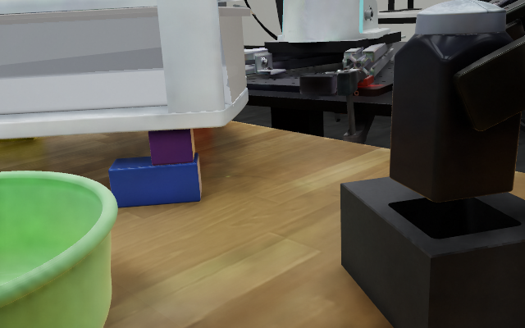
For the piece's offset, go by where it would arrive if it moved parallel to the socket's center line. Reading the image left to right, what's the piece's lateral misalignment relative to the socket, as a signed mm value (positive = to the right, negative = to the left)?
-2 mm
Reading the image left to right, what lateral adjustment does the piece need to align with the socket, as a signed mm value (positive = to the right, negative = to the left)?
+2 mm
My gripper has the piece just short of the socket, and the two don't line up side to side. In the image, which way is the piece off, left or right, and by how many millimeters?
Left, 2 mm
